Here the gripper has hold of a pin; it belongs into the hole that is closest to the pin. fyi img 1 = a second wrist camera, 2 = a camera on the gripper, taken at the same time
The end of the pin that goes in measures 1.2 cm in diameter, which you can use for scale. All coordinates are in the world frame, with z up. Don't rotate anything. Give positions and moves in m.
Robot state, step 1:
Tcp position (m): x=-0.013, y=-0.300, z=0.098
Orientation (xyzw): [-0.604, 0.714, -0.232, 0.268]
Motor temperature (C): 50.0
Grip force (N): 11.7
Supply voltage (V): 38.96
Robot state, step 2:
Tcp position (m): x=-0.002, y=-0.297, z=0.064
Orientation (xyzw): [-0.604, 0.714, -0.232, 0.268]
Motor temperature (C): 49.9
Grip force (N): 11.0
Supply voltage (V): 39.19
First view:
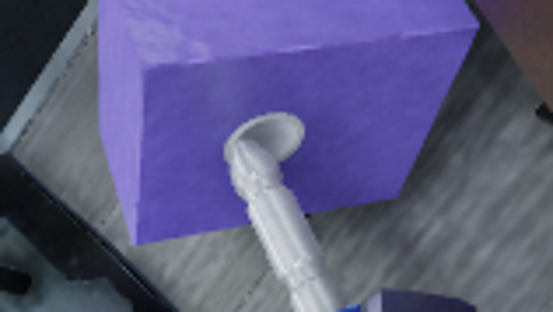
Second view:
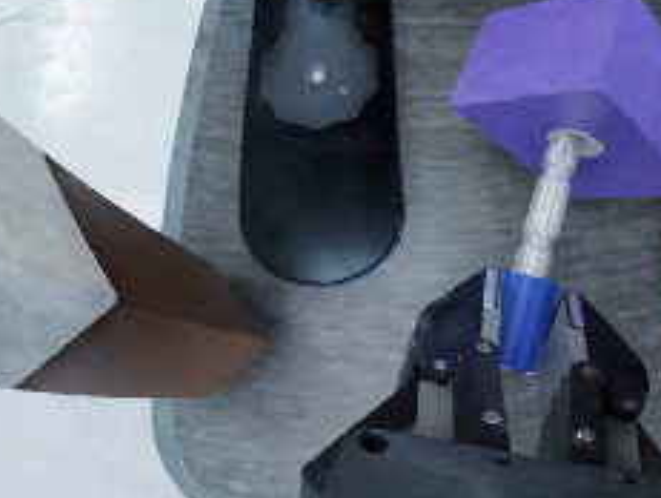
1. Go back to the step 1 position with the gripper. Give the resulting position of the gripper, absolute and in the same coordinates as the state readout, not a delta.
x=-0.013, y=-0.300, z=0.098
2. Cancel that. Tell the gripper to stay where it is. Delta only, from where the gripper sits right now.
x=0.000, y=0.000, z=0.000
